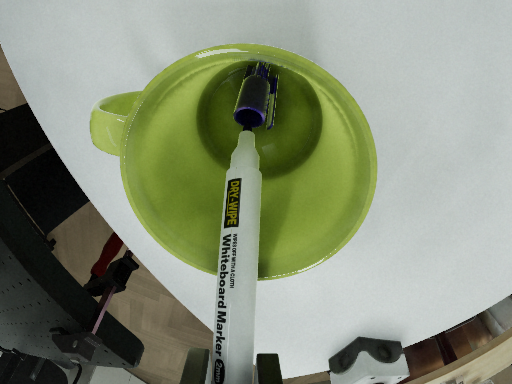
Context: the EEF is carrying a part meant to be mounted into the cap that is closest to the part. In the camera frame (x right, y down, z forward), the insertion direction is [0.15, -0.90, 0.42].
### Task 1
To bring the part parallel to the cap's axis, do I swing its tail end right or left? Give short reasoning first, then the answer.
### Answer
Leading end at (248, 123)
50 mm back along its center line: (240, 222)
If it were straight, that would be at (227, 221)
The difference has a component of 13.5 px right
At about 2.54 px/mm, that's 13.5 / 2.54 = 5.3 mm
Its tail end leans asin(5.3 / 50) = 6° that way, so its leading end points left
Final answer: left
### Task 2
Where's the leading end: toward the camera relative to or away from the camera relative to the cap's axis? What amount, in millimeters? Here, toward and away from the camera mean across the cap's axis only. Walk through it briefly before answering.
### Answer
Leading end at (248, 123), cap at (248, 118)
Gap along the axis ≈ 1.6 mm
Pushed straight in, it lands at (248, 120)
Its miss has a component of 2.2 px away from the camera
Scale that way ≈ 1.32 px/mm
Offset = 2.2 / 1.32 = 1.7 mm
Final answer: away, 1.7 mm
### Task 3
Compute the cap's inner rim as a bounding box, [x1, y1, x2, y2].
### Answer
[235, 108, 262, 127]
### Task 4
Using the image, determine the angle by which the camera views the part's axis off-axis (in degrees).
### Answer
50 degrees
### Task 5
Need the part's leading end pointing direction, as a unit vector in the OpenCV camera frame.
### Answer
[0.04, -0.91, 0.42]
